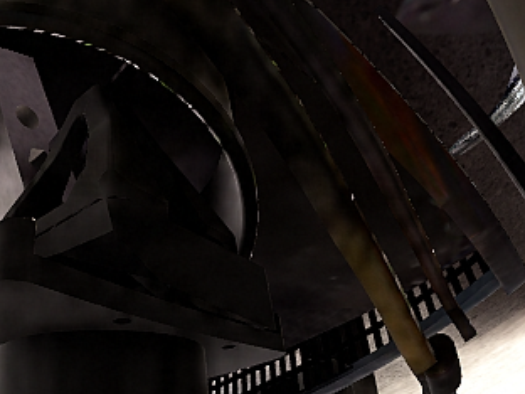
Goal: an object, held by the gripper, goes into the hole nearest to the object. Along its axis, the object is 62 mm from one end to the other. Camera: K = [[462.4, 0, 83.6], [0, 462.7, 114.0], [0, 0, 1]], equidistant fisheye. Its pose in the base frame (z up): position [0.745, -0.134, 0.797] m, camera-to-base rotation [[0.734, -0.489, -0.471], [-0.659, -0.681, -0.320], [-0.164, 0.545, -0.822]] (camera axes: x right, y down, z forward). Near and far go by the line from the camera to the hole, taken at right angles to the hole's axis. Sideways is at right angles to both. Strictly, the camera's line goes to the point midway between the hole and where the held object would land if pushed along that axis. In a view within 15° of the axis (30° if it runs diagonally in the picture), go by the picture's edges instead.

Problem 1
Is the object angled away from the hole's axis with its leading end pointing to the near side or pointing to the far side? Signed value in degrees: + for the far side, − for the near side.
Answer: -12

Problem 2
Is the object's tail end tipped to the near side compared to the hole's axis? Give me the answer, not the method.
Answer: no

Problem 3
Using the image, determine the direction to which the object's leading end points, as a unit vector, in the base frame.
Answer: [-0.95, -0.19, 0.25]

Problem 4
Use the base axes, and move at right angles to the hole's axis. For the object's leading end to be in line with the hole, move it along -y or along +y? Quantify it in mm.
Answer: +y, 4 mm
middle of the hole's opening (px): (42,162)
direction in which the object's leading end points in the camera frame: [-0.61, 0.73, 0.31]
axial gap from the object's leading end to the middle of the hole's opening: 5 mm
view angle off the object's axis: 66 degrees
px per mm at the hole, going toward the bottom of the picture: 2.4
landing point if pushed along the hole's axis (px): (51,159)

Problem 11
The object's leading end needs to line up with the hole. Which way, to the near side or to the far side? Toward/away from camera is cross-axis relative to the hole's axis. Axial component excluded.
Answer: near side

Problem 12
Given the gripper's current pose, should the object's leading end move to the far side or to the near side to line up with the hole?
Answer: near side
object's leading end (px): (58,153)

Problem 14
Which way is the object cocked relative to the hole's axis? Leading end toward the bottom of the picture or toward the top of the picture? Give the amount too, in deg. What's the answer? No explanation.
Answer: down, 9 degrees
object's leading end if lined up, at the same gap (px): (48,156)

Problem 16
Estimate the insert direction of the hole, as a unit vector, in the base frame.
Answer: [-0.99, -0.12, 0.00]
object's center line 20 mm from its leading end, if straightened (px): (90,126)
